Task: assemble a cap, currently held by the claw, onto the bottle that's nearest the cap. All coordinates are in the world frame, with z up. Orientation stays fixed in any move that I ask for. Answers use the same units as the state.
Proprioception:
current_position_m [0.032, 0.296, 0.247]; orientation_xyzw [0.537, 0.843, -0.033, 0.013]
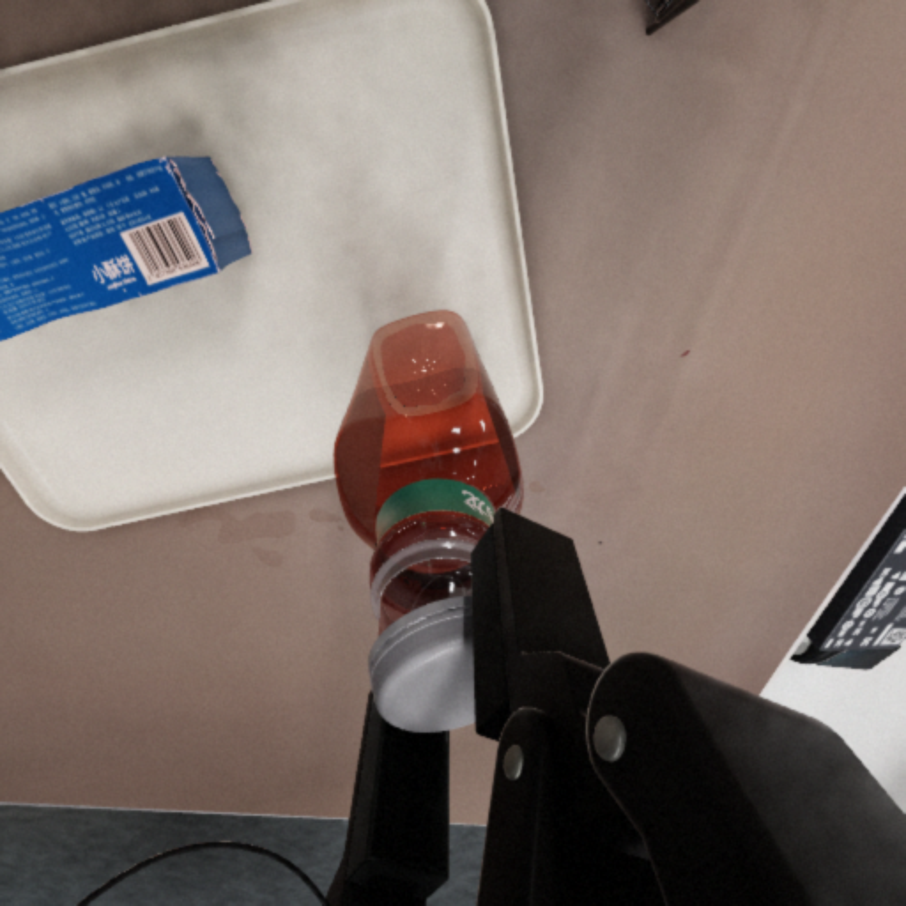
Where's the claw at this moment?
[0.032, 0.296, 0.247]
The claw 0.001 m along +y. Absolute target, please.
[0.032, 0.297, 0.247]
